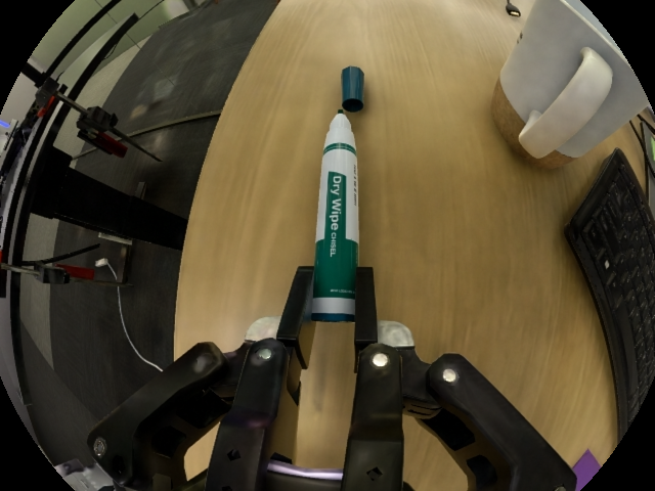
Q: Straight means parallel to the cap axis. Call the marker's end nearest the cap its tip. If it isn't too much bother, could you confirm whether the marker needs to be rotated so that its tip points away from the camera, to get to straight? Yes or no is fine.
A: No
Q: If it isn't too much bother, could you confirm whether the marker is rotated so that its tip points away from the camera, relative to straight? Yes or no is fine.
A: Yes
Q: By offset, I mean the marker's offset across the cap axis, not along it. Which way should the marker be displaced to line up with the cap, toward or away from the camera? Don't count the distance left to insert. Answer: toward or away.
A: away
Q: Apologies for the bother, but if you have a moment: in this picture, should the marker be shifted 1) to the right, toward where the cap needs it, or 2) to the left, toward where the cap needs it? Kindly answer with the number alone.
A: 1
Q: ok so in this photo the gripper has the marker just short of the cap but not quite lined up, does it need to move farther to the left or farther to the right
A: farther to the right
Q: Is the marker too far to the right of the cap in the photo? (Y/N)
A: N
